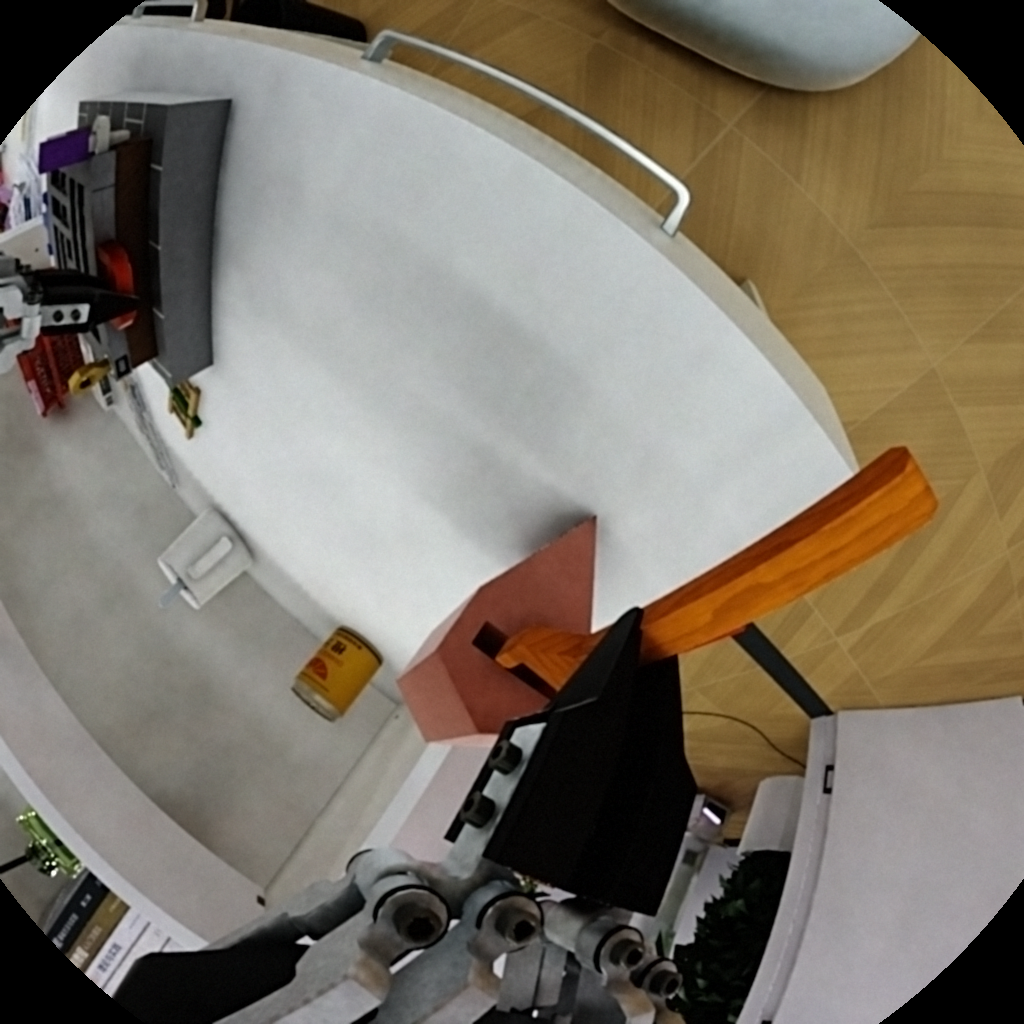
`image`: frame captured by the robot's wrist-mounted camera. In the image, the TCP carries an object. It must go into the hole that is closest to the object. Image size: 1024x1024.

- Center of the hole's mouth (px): (519, 661)
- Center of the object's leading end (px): (538, 680)
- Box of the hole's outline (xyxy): [471, 620, 563, 701]
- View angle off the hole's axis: 31.5°
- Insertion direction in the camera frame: [-0.45, 0.51, 0.73]
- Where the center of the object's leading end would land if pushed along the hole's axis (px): (526, 685)
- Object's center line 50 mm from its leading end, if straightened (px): (653, 630)
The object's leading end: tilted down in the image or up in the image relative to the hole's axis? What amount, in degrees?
Up, 0.4°
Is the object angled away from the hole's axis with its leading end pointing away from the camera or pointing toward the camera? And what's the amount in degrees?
Away, 0.8°
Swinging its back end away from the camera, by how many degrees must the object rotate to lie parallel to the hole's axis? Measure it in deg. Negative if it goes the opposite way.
+0.8
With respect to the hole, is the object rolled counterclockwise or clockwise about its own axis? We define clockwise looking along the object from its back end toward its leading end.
Clockwise
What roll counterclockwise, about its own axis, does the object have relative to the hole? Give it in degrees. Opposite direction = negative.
-3.9
